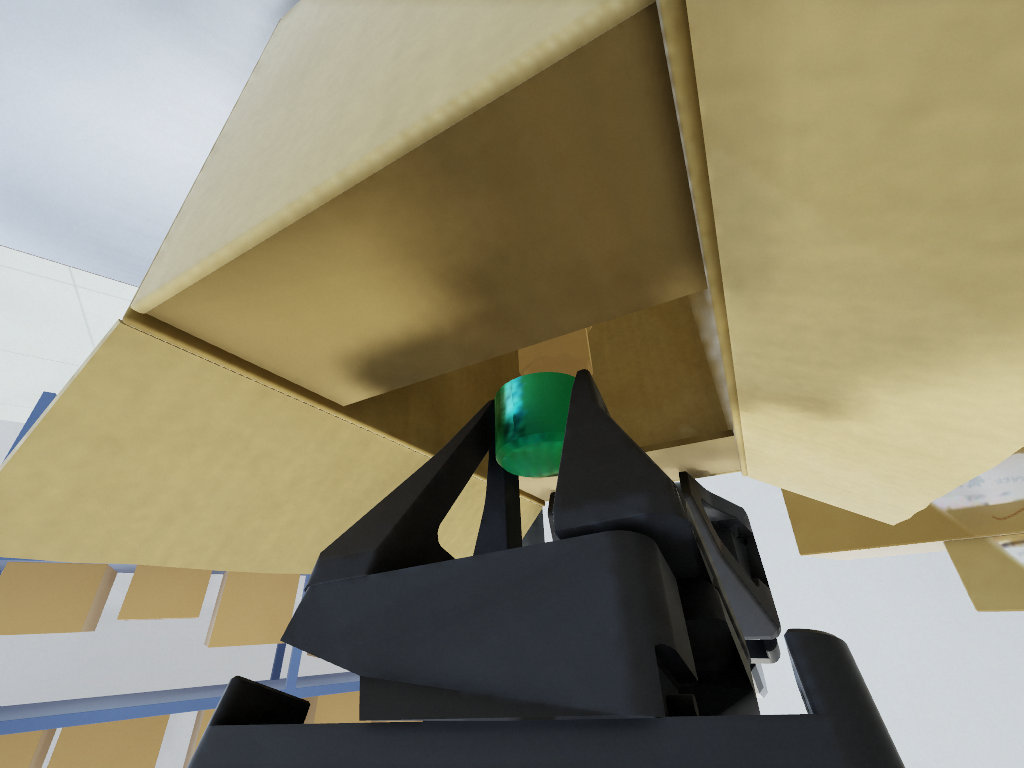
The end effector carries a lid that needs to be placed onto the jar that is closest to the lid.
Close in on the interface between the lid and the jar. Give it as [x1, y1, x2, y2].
[420, 300, 600, 480]
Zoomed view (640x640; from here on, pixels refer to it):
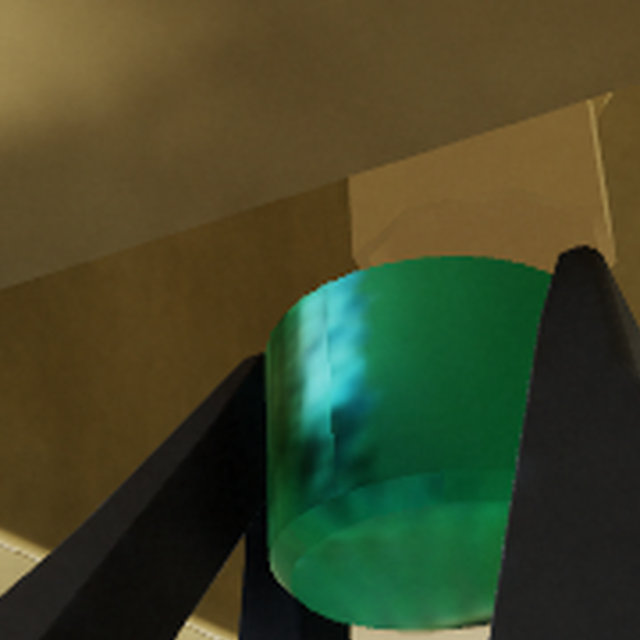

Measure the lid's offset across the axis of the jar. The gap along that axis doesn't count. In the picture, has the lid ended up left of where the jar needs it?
Yes

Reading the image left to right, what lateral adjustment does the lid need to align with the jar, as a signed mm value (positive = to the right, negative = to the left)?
+6.1 mm

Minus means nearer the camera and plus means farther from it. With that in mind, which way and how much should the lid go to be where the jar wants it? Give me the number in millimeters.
+1.8 mm

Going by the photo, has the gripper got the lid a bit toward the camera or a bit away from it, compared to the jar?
A bit toward the camera, 1.8 mm.

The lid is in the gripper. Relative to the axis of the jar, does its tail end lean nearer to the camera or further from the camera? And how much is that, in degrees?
nearer, 5.2°

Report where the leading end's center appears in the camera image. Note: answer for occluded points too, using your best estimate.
[430, 350]

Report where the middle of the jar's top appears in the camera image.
[485, 261]

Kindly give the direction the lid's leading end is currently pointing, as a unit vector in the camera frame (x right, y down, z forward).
[-0.06, -0.82, 0.56]

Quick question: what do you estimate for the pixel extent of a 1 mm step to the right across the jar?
10.0

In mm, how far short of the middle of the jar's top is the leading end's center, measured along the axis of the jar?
10.4 mm

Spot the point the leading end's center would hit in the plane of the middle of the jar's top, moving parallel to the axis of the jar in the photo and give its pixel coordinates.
[424, 257]
